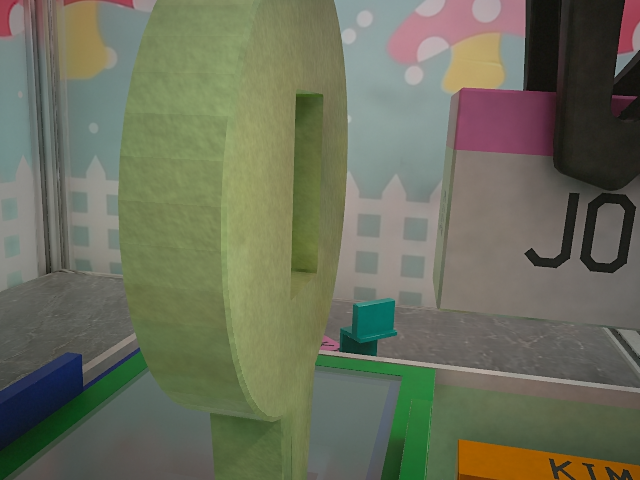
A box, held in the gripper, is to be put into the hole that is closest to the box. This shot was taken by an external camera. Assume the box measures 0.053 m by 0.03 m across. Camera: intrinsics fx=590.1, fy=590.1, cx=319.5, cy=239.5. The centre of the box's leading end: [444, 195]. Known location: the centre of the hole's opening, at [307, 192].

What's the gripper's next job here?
Swing the box's tail end 4° to the near side, pivoting on its leading end. Move the box 1.2 mm toward the bottom of the picture and 3.2 mm to the far side. Then guide it straight in.

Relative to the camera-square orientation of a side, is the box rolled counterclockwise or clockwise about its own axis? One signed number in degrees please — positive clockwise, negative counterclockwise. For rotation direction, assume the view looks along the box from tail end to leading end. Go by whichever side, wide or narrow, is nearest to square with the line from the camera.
-6
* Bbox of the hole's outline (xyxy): [290, 88, 323, 301]
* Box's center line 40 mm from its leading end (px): [606, 208]
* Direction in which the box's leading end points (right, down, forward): [-0.99, -0.09, 0.13]
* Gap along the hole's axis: 37.1 mm
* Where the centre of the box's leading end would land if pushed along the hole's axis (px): [305, 187]
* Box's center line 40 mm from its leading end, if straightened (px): [610, 206]
